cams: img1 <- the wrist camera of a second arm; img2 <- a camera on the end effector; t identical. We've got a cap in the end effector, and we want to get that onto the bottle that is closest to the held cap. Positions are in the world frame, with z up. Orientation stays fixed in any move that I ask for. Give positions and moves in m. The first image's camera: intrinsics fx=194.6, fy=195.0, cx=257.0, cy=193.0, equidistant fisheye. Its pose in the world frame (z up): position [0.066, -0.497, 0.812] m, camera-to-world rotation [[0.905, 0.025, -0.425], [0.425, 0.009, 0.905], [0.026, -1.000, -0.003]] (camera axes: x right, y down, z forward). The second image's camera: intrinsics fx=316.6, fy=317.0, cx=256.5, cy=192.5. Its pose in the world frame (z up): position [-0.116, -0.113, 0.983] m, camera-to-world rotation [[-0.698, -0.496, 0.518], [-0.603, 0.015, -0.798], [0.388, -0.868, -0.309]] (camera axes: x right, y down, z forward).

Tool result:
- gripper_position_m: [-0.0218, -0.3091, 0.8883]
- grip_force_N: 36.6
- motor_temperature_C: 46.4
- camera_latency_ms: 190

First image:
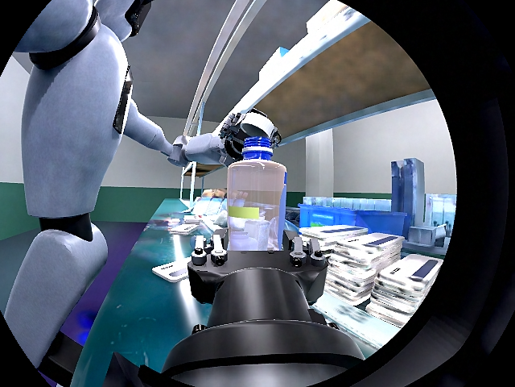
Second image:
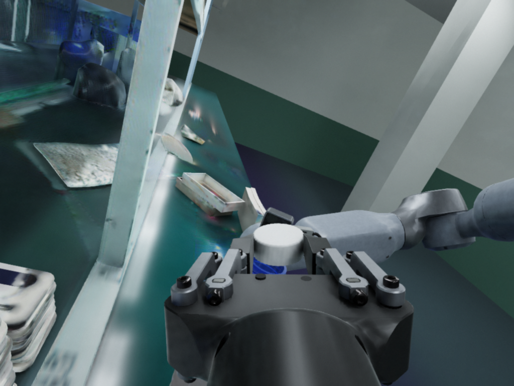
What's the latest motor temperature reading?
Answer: 46.4 C

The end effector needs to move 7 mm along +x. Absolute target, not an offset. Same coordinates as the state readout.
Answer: [-0.0148, -0.3091, 0.8883]
